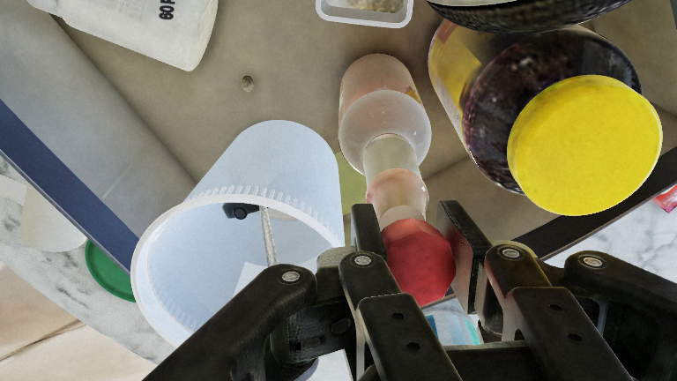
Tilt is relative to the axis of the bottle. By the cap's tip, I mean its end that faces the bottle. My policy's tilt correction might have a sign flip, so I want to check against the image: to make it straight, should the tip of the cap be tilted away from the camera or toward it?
The tip should be tilted toward the camera.
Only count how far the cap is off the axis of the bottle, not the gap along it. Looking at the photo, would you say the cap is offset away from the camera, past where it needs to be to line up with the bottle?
No
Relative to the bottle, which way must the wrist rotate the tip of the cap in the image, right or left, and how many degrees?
Right, 7.7 degrees
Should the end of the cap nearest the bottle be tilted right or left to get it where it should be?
right
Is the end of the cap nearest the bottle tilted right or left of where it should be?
left
